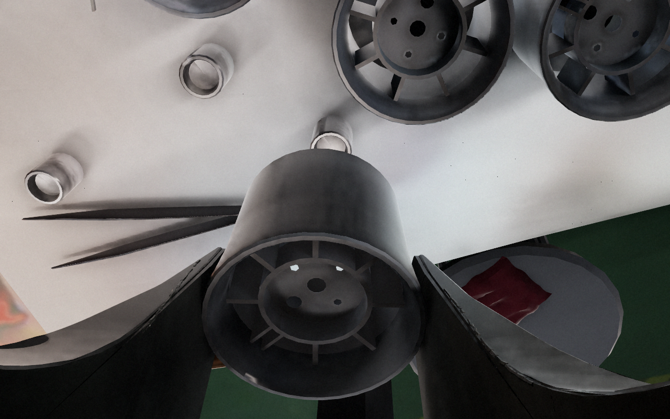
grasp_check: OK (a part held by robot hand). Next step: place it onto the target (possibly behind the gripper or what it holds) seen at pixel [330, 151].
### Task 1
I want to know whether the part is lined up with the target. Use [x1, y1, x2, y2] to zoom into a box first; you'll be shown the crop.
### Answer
[180, 89, 510, 419]
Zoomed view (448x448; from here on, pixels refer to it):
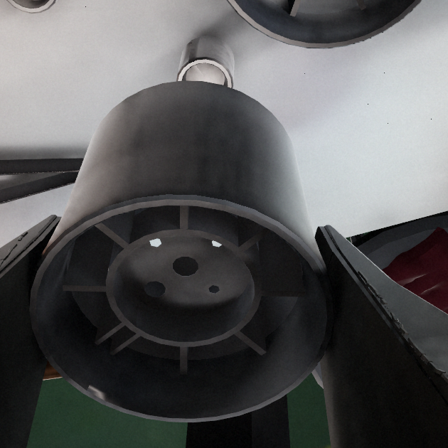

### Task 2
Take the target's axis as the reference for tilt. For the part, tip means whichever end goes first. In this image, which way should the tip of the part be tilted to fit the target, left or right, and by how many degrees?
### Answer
Right, 2 degrees

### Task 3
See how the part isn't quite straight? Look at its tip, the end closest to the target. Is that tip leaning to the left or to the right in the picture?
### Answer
Left

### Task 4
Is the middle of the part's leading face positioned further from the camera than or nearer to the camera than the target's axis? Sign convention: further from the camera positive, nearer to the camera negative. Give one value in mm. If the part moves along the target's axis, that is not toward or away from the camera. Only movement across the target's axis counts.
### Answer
1.9
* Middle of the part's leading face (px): (191, 176)
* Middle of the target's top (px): (204, 84)
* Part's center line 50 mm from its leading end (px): (181, 323)
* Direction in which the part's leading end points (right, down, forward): [0.01, -0.52, 0.85]
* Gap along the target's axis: 51.0 mm
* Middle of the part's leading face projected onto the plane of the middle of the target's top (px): (202, 89)
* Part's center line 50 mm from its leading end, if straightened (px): (173, 320)
